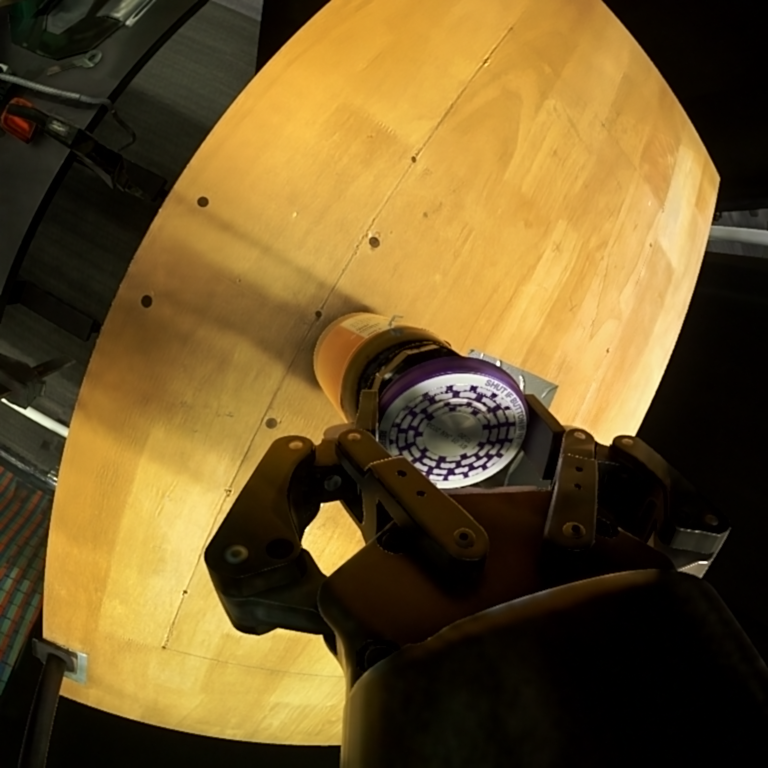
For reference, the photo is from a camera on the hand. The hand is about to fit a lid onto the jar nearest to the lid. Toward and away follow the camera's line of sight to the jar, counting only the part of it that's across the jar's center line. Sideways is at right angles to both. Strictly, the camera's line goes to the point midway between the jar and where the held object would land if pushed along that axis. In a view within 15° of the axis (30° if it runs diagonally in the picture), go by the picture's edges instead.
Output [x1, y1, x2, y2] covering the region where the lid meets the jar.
[280, 340, 520, 580]
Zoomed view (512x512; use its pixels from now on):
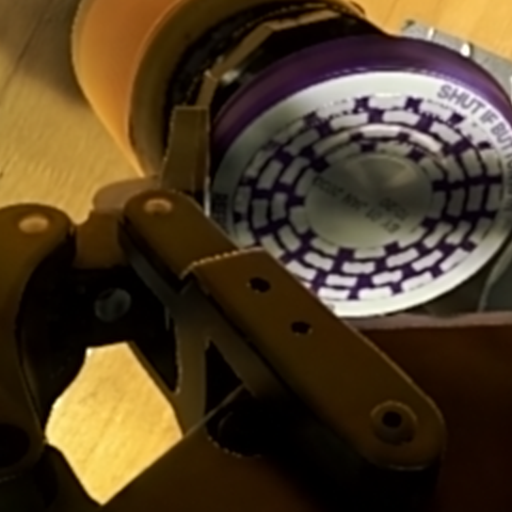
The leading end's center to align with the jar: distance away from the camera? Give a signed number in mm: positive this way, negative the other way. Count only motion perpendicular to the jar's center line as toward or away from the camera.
0
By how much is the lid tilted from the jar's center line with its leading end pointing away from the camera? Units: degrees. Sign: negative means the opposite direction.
4
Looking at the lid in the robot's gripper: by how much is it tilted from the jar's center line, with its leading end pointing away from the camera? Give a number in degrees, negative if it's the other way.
4
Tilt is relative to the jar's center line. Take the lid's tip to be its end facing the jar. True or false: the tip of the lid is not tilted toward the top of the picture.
False
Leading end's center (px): (363, 178)
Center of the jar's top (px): (322, 151)
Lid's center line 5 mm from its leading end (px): (367, 195)
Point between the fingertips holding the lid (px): (354, 140)
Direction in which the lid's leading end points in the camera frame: [-0.01, -0.55, 0.83]
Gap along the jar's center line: 19 mm
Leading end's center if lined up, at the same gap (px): (364, 180)
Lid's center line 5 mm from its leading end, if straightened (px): (375, 187)
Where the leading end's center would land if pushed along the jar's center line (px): (322, 149)
